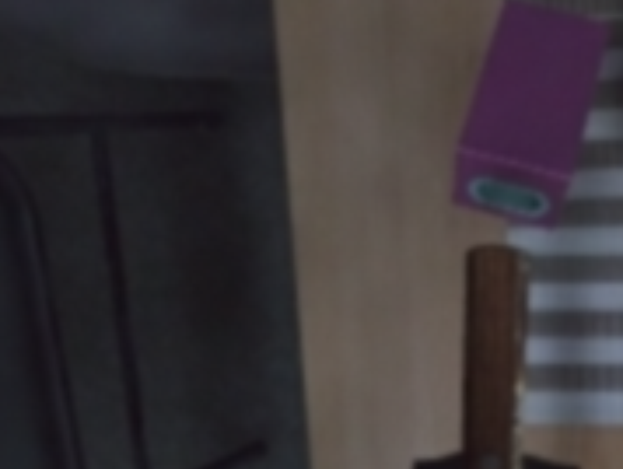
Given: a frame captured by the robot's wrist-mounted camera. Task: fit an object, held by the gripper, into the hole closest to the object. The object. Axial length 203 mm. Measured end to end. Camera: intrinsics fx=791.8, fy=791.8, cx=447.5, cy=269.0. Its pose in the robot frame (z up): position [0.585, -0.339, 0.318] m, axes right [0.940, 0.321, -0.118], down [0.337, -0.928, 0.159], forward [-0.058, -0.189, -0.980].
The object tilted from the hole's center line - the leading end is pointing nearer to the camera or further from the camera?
Nearer
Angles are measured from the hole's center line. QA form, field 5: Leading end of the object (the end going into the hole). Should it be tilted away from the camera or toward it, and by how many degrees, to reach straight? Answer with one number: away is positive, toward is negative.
14°
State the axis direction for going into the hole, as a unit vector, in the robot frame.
[-0.07, 0.85, -0.52]
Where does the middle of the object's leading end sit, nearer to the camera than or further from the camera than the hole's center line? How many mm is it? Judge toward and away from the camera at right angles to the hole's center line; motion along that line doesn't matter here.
Can't tell exactly from this view: probably between 11.0 mm nearer and 1.0 mm nearer. I'd look again from closer, or from another side.
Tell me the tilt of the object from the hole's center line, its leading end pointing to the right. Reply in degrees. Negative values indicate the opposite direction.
-13
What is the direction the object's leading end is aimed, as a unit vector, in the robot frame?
[-0.30, 0.91, -0.29]
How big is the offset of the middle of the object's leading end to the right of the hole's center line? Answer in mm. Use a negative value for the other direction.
1.0
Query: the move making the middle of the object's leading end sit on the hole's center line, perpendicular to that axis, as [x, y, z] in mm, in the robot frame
[-1.0, -1.6, -2.5]
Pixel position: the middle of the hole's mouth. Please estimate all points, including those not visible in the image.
(508, 197)
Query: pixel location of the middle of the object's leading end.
(498, 245)
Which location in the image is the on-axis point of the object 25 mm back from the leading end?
(495, 329)
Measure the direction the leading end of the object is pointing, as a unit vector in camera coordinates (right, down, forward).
[0.05, -0.99, 0.13]
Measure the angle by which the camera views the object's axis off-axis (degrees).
81 degrees
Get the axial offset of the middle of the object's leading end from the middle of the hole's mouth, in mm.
17.7 mm
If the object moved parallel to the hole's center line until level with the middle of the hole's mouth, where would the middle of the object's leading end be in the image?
(513, 194)
